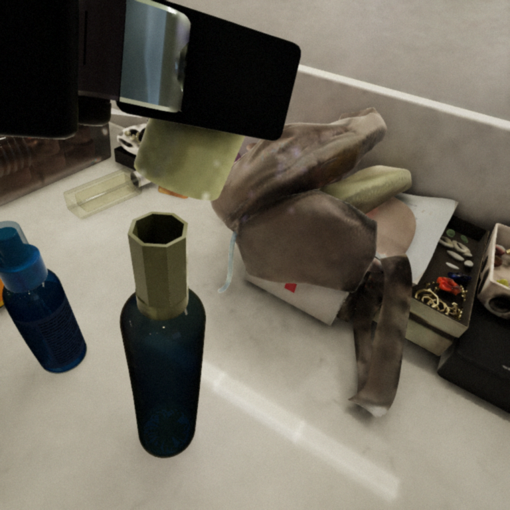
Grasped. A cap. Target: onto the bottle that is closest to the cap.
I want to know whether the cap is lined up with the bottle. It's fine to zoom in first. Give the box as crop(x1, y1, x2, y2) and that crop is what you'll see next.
crop(40, 90, 290, 340)
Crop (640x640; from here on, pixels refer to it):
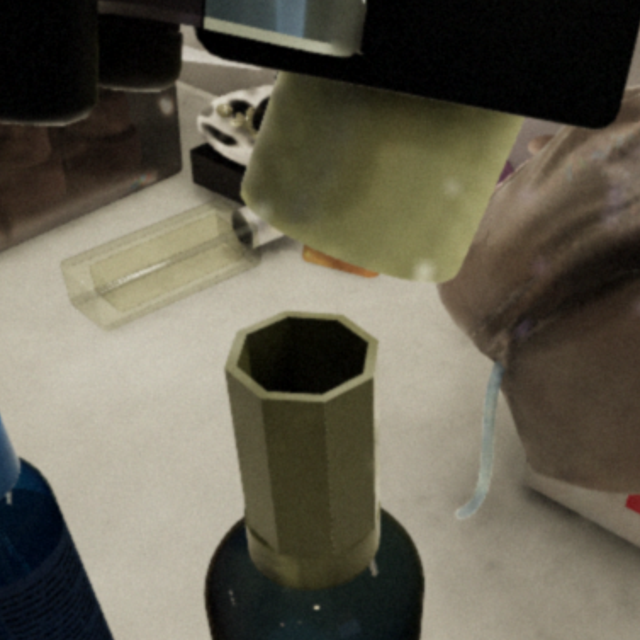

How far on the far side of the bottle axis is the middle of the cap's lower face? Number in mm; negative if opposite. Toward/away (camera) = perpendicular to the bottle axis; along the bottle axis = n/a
-10

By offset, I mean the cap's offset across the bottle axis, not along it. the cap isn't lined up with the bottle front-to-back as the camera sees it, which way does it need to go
back, away from the camera

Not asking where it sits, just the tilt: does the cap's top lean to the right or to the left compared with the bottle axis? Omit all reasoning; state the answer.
Right

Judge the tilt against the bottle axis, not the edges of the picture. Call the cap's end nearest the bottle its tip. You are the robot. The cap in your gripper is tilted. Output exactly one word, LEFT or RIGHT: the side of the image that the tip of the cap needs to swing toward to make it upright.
RIGHT

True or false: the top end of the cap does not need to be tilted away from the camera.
True

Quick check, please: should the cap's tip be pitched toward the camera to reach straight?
No

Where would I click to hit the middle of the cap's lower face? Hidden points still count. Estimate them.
x=349, y=239

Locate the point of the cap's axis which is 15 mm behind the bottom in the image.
x=395, y=109

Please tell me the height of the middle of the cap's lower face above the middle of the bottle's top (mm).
24 mm

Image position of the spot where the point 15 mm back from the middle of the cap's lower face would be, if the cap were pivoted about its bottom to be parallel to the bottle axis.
x=345, y=109

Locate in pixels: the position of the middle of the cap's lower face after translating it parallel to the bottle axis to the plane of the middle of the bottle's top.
x=354, y=399

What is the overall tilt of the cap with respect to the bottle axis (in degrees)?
27°
